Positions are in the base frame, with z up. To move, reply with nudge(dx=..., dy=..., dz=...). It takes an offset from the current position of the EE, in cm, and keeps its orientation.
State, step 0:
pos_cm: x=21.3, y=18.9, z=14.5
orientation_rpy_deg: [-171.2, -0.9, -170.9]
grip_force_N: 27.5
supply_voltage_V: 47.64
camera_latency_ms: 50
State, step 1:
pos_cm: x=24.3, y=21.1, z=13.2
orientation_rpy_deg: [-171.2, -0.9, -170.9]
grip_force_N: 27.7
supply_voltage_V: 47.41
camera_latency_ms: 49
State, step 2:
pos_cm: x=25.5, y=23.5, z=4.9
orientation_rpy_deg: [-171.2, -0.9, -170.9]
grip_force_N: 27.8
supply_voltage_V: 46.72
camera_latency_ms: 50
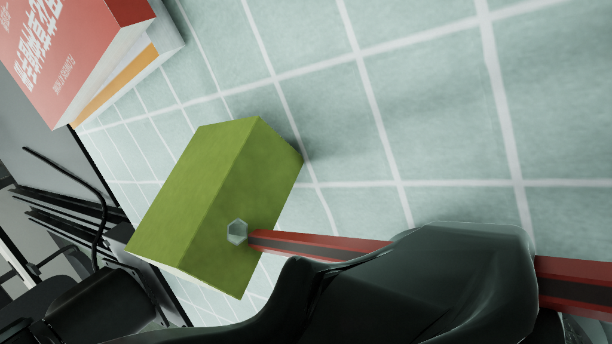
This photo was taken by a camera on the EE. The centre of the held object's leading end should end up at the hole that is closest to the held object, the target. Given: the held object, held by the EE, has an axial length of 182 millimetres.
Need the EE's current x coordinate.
25.5 cm

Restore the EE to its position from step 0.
nudge(dx=-4.2, dy=-4.6, dz=9.6)

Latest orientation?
[-171.2, -0.9, -170.9]
